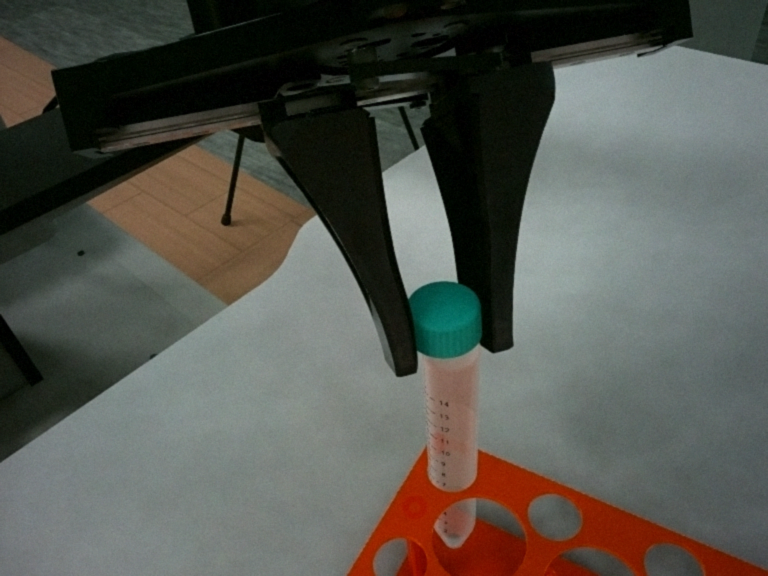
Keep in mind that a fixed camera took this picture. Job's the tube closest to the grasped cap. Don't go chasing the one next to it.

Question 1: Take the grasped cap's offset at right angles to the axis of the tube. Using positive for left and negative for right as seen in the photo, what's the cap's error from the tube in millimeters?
+2 mm

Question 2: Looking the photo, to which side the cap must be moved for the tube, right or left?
Right

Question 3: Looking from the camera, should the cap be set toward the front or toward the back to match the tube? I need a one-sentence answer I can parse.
It should be set toward the front.

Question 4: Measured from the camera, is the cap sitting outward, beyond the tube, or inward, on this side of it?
Outward

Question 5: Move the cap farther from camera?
No
